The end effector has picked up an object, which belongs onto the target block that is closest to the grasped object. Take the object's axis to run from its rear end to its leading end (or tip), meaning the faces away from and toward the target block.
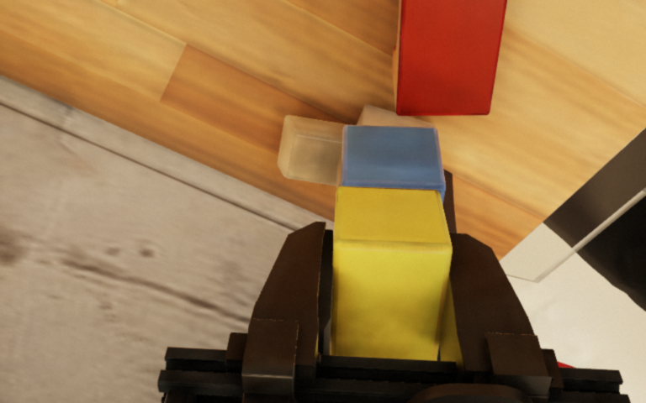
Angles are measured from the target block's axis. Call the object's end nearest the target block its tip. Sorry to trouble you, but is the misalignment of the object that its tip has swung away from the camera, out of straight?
Yes
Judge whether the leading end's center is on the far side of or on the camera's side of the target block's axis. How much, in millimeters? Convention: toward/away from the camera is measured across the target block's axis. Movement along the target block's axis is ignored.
0.2 mm to the camera's side
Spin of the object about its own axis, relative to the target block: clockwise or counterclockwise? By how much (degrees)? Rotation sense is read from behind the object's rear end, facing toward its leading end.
1 degree counterclockwise
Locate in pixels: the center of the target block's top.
[386, 261]
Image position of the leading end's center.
[381, 274]
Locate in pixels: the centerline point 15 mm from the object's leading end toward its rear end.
[382, 307]
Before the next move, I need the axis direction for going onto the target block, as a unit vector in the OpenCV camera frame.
[0.03, -0.66, 0.75]
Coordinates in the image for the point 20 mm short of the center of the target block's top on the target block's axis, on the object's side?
[388, 314]
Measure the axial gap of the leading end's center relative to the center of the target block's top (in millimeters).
5.5
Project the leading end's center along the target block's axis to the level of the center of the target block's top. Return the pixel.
[380, 261]
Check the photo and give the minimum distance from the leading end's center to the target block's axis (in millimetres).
1.7
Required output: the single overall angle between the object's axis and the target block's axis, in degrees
11
